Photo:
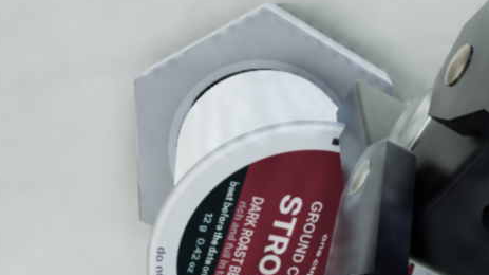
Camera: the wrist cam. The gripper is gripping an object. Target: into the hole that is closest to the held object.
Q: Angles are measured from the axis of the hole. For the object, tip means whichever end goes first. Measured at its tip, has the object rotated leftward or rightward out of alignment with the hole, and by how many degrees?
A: Leftward, 14°
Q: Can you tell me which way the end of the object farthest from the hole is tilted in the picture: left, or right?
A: Right
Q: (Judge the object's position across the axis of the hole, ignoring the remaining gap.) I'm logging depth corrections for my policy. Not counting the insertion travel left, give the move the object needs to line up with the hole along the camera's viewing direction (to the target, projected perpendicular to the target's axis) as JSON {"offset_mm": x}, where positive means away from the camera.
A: {"offset_mm": 3.6}
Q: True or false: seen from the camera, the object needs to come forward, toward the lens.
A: False
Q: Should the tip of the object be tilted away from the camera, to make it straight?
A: Yes
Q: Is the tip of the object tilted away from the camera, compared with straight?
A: No
